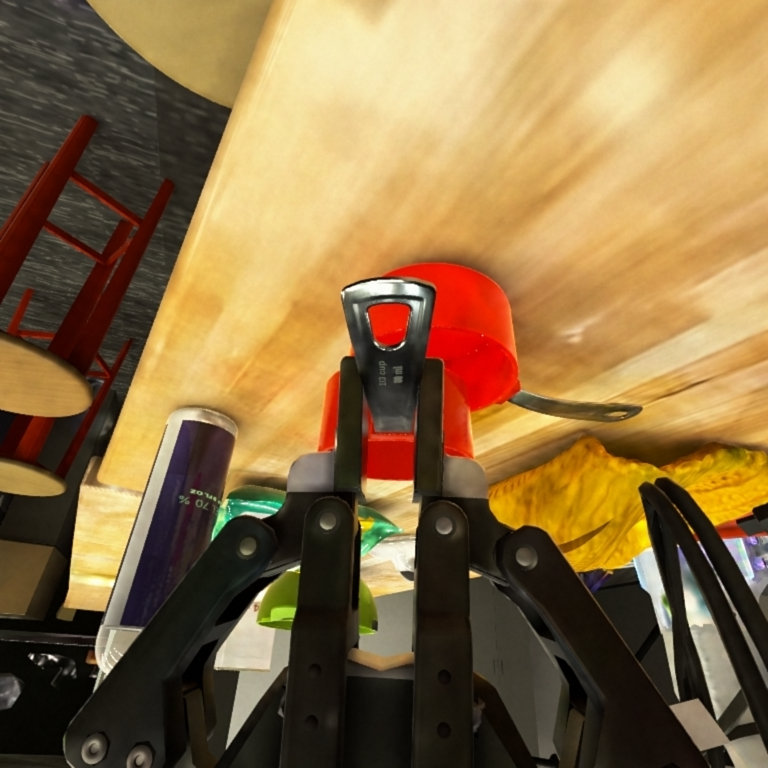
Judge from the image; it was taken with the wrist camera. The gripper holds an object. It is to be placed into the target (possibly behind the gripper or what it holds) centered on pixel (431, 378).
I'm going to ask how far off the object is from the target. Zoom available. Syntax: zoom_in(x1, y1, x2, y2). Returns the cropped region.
zoom_in(140, 200, 590, 650)
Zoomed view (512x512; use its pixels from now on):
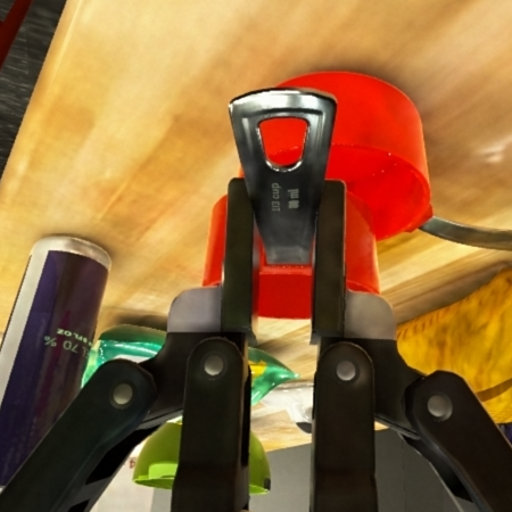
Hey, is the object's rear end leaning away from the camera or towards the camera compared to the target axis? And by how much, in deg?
7° away
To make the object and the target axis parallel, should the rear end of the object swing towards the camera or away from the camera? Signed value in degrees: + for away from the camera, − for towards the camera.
-7
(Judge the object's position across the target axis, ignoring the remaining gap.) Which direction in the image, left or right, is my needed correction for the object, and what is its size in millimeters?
Right, 15 mm
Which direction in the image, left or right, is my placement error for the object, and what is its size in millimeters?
Left, 15 mm
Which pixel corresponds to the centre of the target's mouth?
(331, 203)
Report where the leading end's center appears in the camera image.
(291, 214)
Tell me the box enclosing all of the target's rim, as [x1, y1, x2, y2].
[240, 147, 425, 244]
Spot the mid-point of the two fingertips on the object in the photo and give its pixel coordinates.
(287, 198)
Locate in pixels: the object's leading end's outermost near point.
(290, 177)
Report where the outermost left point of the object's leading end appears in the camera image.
(213, 213)
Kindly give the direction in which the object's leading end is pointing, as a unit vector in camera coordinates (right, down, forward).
[0.03, -0.91, 0.41]
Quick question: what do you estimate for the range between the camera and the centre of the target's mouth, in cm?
20.6 cm
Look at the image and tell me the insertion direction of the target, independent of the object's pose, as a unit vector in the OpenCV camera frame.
[0.06, -0.86, 0.51]
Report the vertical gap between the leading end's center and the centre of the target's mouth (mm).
6
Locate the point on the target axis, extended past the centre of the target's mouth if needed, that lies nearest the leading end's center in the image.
(331, 216)
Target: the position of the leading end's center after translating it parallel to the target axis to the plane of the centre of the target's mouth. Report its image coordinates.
(292, 201)
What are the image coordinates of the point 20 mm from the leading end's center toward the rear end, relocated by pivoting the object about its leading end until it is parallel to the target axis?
(289, 263)
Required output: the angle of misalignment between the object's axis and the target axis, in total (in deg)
7
